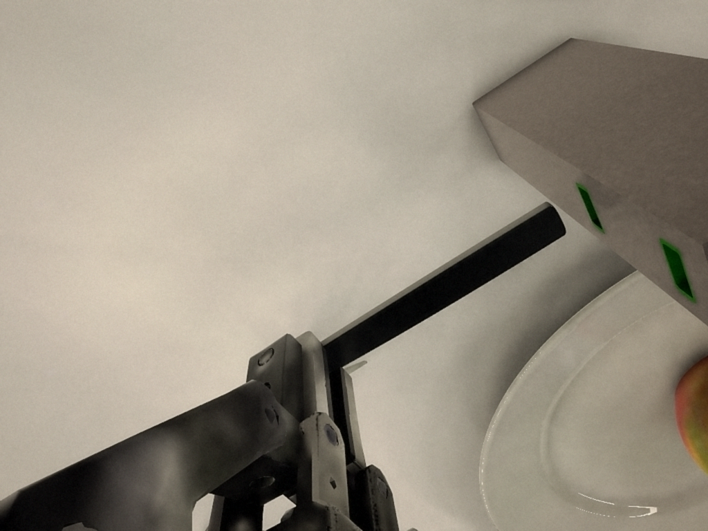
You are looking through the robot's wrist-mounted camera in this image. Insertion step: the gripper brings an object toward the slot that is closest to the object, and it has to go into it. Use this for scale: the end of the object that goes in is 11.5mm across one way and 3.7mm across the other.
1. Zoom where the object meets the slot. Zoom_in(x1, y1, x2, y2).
zoom_in(400, 90, 630, 320)
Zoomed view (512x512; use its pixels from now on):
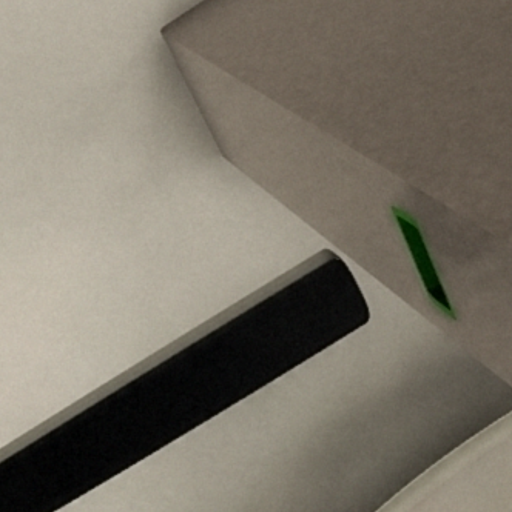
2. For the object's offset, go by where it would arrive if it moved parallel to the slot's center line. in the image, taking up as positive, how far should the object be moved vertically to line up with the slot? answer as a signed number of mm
-2 mm
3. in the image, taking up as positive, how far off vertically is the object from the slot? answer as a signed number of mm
+2 mm
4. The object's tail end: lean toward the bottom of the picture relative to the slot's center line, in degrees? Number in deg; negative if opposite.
0
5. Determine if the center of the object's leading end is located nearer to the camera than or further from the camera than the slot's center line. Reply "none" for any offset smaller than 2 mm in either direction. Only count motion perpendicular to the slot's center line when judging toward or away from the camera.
Further
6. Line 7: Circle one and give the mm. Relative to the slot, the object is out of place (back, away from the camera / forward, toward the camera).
Back, away from the camera, 5 mm
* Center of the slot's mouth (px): (423, 262)
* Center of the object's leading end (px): (353, 281)
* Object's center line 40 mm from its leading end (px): (72, 448)
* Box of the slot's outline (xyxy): [394, 213, 452, 311]
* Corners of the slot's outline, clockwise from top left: (394, 213), (417, 228), (452, 311), (429, 294)
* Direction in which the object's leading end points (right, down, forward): [0.83, -0.52, -0.21]
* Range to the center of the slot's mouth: 14.2 cm
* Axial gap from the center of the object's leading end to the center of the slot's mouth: 7 mm
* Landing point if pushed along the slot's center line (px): (403, 252)
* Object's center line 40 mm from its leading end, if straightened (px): (70, 447)
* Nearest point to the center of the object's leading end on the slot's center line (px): (371, 293)
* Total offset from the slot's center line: 5 mm
